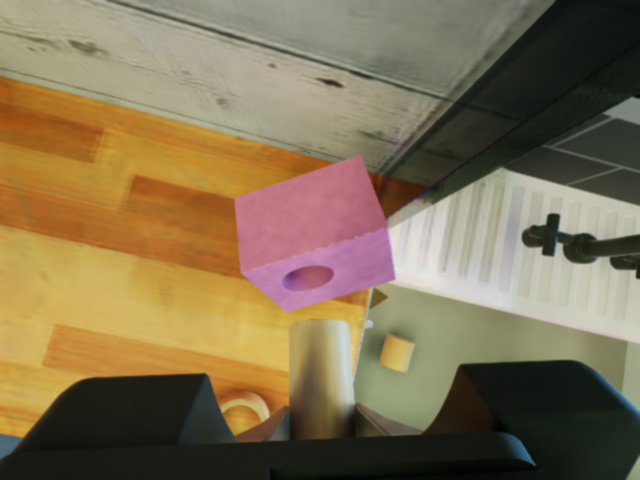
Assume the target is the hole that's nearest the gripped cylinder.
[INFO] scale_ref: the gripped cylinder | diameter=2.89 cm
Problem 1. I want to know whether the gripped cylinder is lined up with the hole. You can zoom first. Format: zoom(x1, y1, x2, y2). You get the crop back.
zoom(150, 150, 480, 480)
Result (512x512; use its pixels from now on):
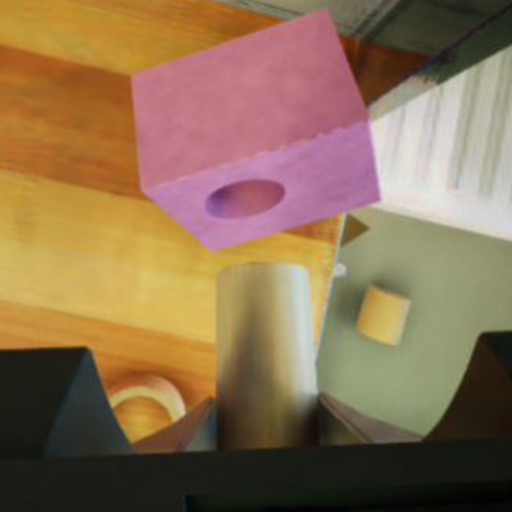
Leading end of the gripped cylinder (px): [262, 271]
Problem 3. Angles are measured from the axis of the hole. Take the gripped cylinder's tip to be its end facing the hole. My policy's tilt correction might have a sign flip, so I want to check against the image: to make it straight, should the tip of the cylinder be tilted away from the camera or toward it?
The tip should be tilted away from the camera.
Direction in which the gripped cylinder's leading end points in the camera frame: [-0.04, -0.90, 0.44]
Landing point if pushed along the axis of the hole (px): [244, 184]
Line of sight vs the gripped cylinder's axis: 78°
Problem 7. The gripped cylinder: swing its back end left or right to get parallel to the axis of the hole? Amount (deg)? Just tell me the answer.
Right, 10°
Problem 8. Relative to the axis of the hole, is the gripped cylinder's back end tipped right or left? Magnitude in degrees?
Left, 10°
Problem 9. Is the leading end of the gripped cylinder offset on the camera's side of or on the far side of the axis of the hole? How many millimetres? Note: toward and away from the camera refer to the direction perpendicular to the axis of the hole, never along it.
Camera's side, 11.9 mm
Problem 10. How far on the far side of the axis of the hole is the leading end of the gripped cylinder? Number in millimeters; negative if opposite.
-11.9
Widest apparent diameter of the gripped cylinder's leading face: 92 px
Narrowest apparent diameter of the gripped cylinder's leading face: 19 px
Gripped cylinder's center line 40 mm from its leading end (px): [267, 415]
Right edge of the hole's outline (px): [285, 191]
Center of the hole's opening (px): [244, 200]
